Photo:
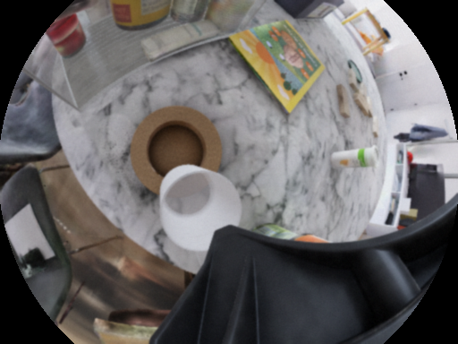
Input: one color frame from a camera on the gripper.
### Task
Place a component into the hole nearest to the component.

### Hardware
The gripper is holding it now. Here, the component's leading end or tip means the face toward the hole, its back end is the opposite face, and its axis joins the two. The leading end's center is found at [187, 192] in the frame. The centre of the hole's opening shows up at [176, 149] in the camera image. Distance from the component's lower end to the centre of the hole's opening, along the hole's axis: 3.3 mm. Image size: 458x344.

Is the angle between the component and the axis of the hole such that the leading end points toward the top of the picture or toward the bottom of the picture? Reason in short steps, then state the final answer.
Leading end at [187, 192]
30 mm back along its center line: [195, 203]
If it were straight, that would be at [192, 197]
The difference has a component of 6.3 px toward the bottom of the picture
At about 1.58 px/mm, that's 6.3 / 1.58 = 4.0 mm
Its back end leans asin(4.0 / 30) = 8° that way, so its leading end points toward the top of the picture
Answer: Up

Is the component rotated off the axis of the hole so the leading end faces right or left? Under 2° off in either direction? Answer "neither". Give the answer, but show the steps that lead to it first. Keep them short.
Leading end at [187, 192]
30 mm back along its center line: [195, 203]
If it were straight, that would be at [192, 197]
The difference has a component of 3.0 px right
At about 1.58 px/mm, that's 3.0 / 1.58 = 1.9 mm
Its back end leans asin(1.9 / 30) = 4° that way, so its leading end points left
Answer: Left

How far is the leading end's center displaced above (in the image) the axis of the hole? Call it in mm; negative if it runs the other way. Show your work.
Leading end at [187, 192], hole at [176, 149]
Gap along the axis ≈ 3.3 mm
Pushed straight in, it lands at [187, 191]
Its miss has a component of 42.1 px toward the bottom of the picture
Scale that way ≈ 1.23 px/mm
Offset = 42.1 / 1.23 = 34.2 mm
Answer: -34.2

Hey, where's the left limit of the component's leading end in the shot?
[160, 193]

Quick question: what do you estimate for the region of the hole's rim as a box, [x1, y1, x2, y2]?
[146, 120, 206, 180]

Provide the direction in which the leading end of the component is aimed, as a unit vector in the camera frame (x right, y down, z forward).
[-0.41, -0.13, 0.90]

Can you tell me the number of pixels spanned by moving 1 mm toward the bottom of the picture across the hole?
1.2
